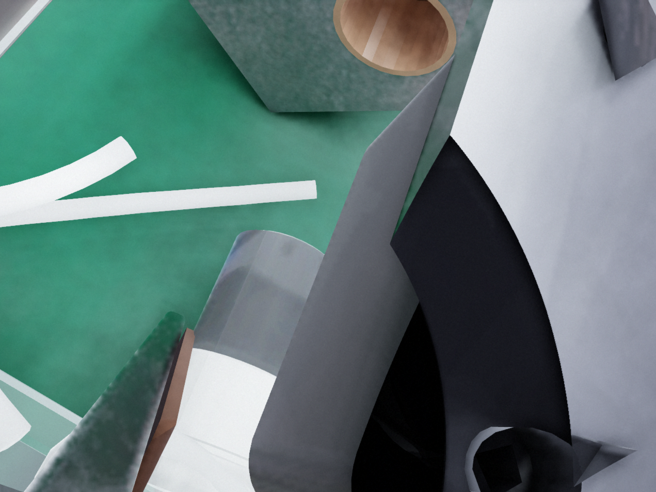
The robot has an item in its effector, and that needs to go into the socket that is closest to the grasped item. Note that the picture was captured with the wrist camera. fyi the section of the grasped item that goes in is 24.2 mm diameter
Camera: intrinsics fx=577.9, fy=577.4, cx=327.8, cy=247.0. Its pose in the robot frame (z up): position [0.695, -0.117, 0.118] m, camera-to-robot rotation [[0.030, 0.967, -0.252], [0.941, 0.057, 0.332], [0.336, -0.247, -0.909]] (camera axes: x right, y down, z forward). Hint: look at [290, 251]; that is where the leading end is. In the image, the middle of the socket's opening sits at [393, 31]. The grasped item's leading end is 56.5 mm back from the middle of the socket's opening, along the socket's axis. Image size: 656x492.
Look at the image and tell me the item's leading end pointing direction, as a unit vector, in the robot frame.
[-0.92, 0.39, -0.06]
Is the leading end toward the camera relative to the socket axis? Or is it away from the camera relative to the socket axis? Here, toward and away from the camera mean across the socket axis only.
away
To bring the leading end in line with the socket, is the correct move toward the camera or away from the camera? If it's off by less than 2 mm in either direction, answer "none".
toward
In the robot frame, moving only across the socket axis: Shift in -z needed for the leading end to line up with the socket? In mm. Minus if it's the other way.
-12.9
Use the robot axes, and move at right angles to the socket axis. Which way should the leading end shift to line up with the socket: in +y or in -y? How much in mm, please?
+y, 1.1 mm
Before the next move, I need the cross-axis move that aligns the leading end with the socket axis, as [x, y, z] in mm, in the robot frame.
[0.4, 1.1, 12.9]
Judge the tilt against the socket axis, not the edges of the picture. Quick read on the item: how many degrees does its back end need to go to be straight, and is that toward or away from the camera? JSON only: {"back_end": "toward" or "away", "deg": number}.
{"back_end": "away", "deg": 3.7}
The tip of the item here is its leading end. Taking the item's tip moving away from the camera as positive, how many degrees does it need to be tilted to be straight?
-3.7°
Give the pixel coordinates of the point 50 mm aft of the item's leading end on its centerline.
[197, 480]
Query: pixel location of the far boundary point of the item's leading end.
[284, 268]
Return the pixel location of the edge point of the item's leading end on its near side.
[298, 231]
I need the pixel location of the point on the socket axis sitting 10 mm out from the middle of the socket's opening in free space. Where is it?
[380, 63]
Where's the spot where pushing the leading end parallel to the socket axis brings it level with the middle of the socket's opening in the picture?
[367, 58]
